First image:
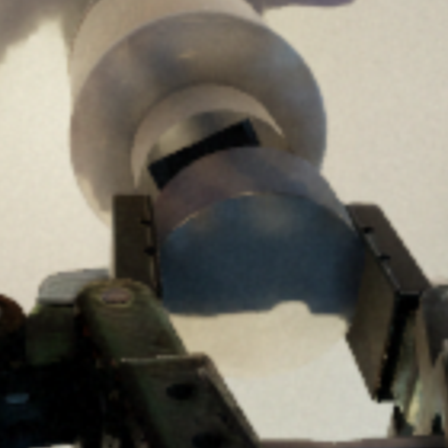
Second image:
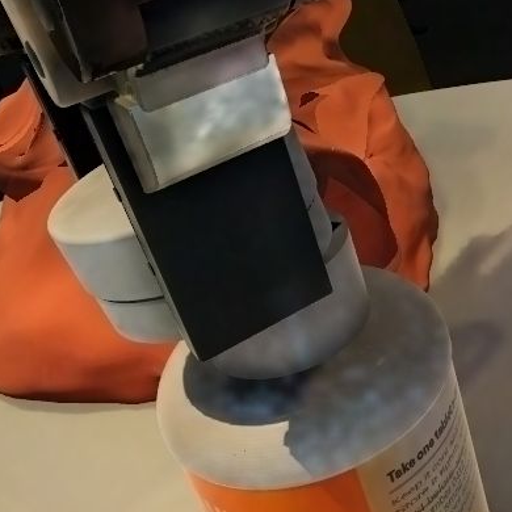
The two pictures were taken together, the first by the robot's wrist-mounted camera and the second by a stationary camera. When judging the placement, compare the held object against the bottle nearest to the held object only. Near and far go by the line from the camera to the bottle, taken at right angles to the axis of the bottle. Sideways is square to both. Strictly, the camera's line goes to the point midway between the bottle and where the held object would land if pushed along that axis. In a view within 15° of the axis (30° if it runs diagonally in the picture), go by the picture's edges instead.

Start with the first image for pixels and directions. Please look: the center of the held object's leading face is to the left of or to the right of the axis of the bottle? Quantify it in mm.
1.0 mm right
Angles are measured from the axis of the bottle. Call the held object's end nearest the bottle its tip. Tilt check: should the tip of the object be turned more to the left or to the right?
left
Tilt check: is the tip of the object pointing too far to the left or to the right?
right
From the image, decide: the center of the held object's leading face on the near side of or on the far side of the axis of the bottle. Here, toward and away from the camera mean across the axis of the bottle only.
far side
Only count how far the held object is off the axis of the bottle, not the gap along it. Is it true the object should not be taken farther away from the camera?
Yes
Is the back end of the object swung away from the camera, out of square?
Yes
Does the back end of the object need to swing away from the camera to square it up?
No
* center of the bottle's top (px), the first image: (219, 188)
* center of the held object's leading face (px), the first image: (245, 237)
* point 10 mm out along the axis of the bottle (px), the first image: (228, 209)
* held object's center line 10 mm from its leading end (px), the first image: (251, 265)
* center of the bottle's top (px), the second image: (262, 249)
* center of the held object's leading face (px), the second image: (222, 266)
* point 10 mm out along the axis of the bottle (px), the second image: (244, 199)
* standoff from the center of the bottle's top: 3.2 mm
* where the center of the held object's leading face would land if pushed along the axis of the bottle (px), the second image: (229, 282)
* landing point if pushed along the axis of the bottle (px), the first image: (242, 230)
